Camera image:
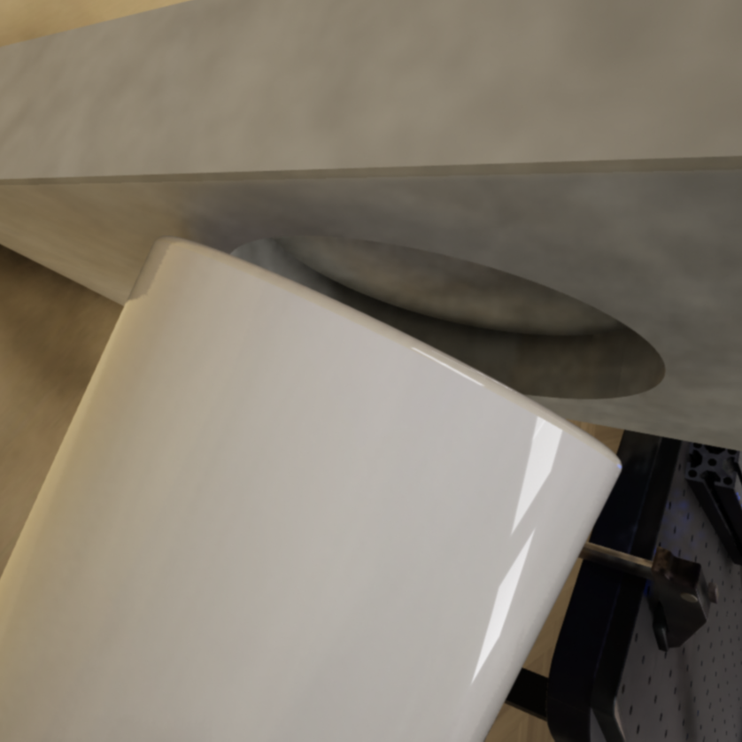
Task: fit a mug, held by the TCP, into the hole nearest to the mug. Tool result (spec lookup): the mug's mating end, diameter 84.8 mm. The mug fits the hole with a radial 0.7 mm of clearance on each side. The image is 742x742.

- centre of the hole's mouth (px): (429, 331)
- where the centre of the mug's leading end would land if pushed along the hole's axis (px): (394, 294)
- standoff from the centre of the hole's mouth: 10.1 mm
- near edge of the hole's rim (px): (458, 258)
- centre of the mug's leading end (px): (379, 348)
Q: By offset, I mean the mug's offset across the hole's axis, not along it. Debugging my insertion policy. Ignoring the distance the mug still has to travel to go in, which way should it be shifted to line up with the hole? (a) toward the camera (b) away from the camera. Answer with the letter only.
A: b
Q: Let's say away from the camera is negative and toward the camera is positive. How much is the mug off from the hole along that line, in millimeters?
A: +17.9 mm
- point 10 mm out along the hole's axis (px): (417, 378)
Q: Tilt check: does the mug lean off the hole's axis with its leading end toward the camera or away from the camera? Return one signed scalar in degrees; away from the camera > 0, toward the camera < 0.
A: -7.9
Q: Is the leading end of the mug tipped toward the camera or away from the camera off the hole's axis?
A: toward
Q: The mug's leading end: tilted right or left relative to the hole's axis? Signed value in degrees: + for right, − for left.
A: 10.4
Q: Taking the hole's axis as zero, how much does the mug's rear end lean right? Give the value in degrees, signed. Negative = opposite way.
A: -10.4
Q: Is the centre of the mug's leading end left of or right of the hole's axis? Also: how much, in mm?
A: left, 8.2 mm
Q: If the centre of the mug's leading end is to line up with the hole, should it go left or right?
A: right
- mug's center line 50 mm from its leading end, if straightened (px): (294, 653)
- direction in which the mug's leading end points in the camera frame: [0.45, -0.89, 0.11]
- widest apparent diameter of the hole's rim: 451 px
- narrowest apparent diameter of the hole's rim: 121 px
